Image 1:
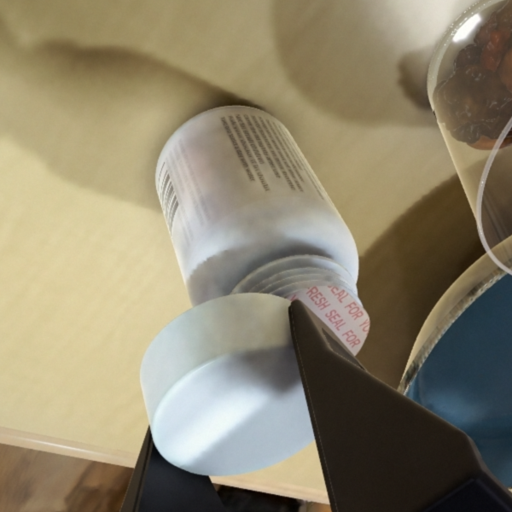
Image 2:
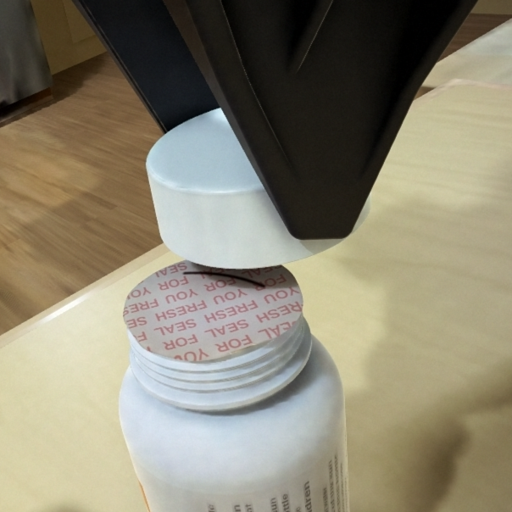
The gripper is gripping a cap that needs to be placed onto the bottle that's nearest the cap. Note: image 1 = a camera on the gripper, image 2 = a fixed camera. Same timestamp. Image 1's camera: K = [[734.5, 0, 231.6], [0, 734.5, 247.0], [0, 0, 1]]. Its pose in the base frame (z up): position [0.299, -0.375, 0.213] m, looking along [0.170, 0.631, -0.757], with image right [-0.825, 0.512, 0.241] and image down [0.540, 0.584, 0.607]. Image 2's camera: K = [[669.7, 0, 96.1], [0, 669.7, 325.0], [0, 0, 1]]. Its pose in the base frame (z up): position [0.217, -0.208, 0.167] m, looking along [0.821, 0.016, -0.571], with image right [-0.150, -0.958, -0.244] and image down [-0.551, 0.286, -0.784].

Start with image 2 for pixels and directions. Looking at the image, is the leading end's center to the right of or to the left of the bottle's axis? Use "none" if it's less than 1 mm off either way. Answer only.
right
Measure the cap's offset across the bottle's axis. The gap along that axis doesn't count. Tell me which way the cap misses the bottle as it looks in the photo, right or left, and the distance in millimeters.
Right, 13.5 millimeters
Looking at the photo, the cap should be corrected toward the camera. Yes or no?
Yes
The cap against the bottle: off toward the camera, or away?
away
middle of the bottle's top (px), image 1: [305, 342]
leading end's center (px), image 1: [231, 361]
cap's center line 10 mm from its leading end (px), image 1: [241, 393]
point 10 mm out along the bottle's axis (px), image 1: [318, 370]
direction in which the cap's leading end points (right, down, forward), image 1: [-0.25, -0.61, 0.76]
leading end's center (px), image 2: [260, 211]
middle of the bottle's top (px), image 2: [208, 301]
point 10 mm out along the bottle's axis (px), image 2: [200, 260]
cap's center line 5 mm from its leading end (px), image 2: [258, 191]
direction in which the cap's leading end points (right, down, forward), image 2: [0.25, 0.78, 0.57]
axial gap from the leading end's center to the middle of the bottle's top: 8.1 mm
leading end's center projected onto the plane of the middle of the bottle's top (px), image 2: [264, 243]
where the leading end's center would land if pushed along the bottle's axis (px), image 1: [223, 338]
